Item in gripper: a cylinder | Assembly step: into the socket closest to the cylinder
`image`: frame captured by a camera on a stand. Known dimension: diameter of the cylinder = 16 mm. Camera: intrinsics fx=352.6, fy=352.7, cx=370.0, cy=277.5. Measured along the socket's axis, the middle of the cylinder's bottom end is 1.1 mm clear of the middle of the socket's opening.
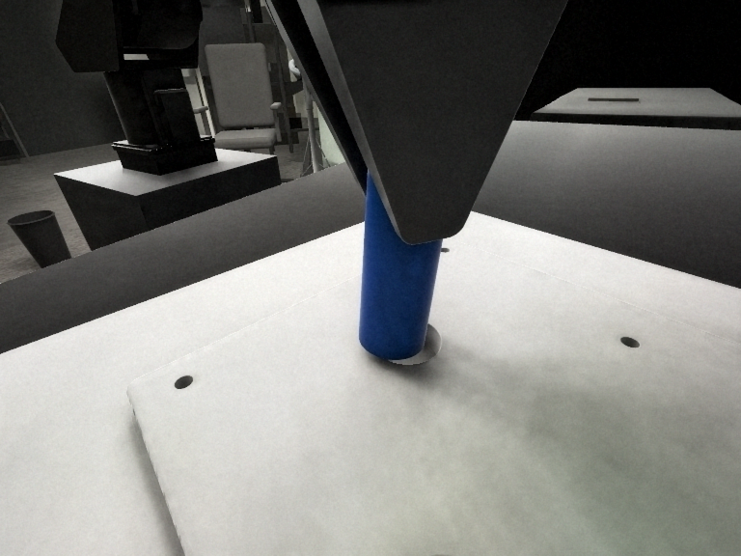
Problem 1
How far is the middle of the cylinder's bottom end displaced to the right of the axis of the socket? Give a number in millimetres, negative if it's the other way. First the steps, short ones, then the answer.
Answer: Leading end at (391, 338), socket at (405, 338)
Gap along the axis ≈ 1.1 mm
Pushed straight in, it lands at (391, 341)
Its miss has a component of 14.4 px to the left
Scale that way ≈ 4.08 px/mm
Offset = 14.4 / 4.08 = 3.5 mm
So: -3.5
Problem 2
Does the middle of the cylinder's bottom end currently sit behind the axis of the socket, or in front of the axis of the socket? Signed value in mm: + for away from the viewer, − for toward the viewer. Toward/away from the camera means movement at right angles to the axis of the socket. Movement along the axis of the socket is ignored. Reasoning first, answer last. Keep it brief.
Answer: Leading end at (391, 338), socket at (405, 338)
Gap along the axis ≈ 1.1 mm
Pushed straight in, it lands at (391, 341)
Its miss has a component of 3.5 px toward the viewer
Scale that way ≈ 2.72 px/mm
Offset = 3.5 / 2.72 = 1.3 mm
So: -1.3
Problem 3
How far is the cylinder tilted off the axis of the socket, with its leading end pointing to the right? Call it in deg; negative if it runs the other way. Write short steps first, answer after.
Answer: Leading end at (391, 338)
20 mm back along its center line: (399, 265)
If it were straight, that would be at (391, 266)
The difference has a component of 8.5 px to the right
At about 4.68 px/mm, that's 8.5 / 4.68 = 1.8 mm
Its back end leans asin(1.8 / 20) = 5° that way, so its leading end points to the left
So: -5
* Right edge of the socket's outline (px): (441, 339)
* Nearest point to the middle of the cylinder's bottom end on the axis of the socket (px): (405, 335)
